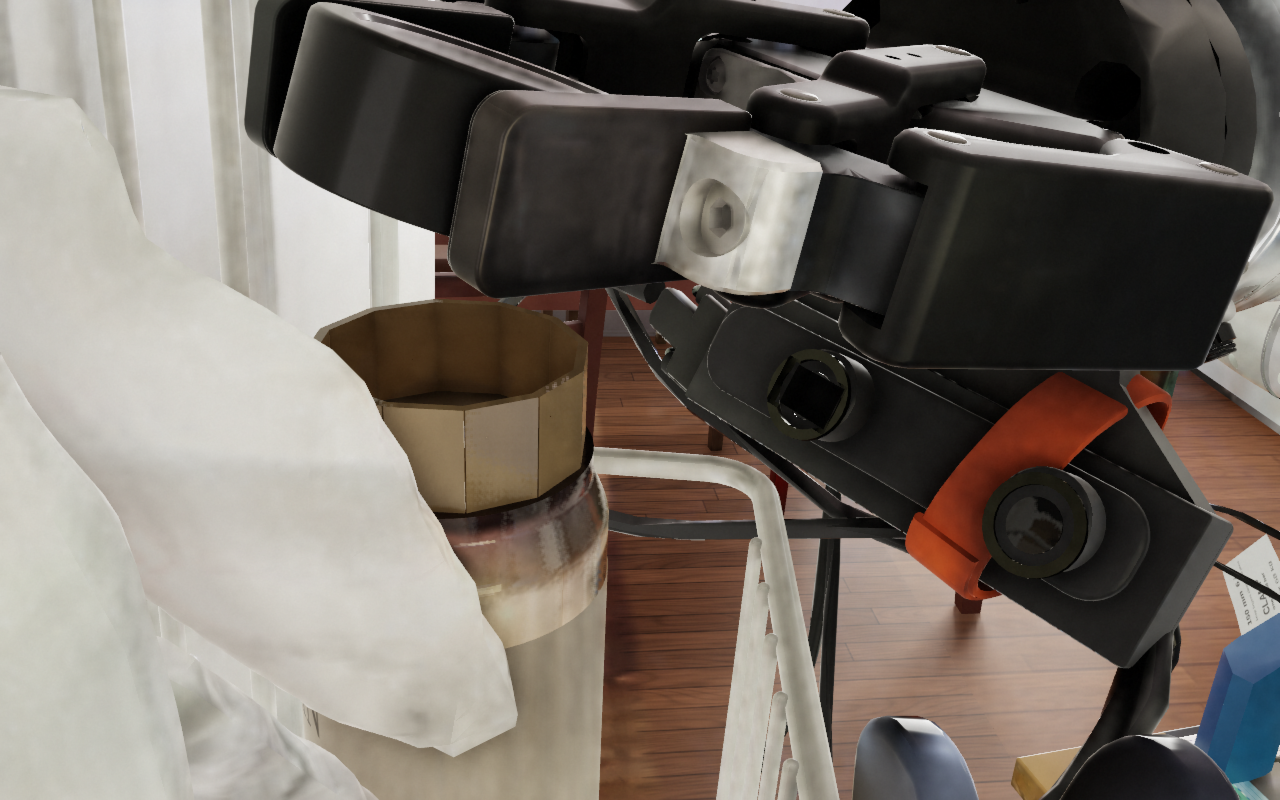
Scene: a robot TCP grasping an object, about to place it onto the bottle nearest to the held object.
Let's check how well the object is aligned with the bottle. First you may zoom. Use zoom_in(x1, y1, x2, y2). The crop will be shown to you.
zoom_in(40, 30, 660, 650)
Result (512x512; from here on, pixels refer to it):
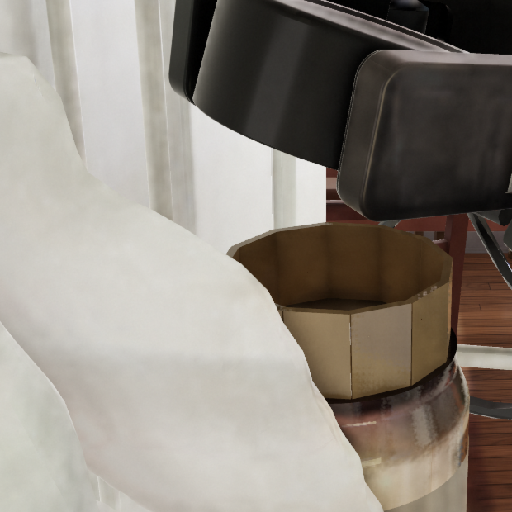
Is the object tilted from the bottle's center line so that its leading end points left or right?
left
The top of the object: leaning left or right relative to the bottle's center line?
right
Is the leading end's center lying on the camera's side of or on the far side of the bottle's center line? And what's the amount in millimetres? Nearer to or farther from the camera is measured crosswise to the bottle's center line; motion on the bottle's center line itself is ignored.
0 mm
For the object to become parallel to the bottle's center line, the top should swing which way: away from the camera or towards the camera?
towards
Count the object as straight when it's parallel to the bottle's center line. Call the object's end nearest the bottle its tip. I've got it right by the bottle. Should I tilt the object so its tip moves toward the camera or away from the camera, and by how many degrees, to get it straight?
Tip away from the camera, 5°
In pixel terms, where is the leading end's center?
(334, 140)
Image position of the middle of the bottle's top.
(337, 262)
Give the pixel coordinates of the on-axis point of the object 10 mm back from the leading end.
(352, 78)
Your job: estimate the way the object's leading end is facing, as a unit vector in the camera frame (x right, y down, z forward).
[-0.32, 0.91, 0.28]
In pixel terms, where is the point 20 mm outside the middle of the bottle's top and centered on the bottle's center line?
(336, 144)
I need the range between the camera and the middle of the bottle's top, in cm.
17.3 cm
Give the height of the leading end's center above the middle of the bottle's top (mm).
21
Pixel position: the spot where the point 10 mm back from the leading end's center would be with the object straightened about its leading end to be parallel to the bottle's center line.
(333, 76)
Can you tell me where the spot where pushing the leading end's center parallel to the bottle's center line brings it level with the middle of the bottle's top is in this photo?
(335, 261)
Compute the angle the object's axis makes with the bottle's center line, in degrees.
18
